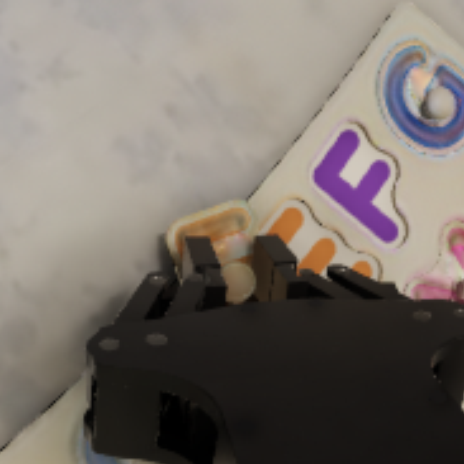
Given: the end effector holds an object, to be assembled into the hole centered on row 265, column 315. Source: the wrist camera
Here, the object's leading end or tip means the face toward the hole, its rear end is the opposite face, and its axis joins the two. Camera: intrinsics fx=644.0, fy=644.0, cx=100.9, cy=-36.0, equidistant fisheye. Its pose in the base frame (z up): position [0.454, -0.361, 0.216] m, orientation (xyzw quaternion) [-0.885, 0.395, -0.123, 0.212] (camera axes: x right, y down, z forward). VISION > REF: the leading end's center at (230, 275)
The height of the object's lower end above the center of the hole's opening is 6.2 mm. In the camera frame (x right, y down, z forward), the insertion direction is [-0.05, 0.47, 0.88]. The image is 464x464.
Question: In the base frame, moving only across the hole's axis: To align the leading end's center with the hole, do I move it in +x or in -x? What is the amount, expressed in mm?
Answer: 21.3 mm +x
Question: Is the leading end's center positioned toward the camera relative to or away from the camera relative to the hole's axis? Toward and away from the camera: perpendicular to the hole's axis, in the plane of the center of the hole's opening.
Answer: toward
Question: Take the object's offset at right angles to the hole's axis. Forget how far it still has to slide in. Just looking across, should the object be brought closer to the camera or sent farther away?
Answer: farther away
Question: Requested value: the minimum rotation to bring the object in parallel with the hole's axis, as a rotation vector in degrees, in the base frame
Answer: [3, -3, 0]
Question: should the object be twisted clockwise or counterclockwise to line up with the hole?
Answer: counterclockwise
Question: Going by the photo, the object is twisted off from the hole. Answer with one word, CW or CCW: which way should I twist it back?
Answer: CCW
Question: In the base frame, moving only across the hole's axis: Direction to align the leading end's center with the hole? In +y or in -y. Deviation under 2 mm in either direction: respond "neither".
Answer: -y
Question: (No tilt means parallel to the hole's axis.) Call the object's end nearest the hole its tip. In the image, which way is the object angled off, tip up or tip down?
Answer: Tip down
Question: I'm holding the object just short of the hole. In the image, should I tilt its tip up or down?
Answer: Up
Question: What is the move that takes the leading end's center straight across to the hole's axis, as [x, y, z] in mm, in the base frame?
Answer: [21.3, -22.7, 0.0]
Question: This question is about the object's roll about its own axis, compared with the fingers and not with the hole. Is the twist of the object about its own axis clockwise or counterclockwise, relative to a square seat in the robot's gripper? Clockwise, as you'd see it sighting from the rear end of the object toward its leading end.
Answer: counterclockwise
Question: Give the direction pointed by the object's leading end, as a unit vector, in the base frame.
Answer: [-0.05, -0.06, -1.00]
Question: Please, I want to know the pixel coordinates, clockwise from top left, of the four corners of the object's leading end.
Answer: (158, 227), (246, 194), (300, 321), (211, 360)
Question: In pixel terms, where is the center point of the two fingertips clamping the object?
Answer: (229, 262)
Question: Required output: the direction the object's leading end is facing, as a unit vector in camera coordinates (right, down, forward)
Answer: [-0.04, 0.54, 0.84]
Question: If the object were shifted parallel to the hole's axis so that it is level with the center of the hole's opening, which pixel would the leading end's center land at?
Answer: (225, 276)
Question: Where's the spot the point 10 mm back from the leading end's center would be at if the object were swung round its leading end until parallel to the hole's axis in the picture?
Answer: (238, 275)
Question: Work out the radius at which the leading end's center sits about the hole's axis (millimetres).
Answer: 31.1
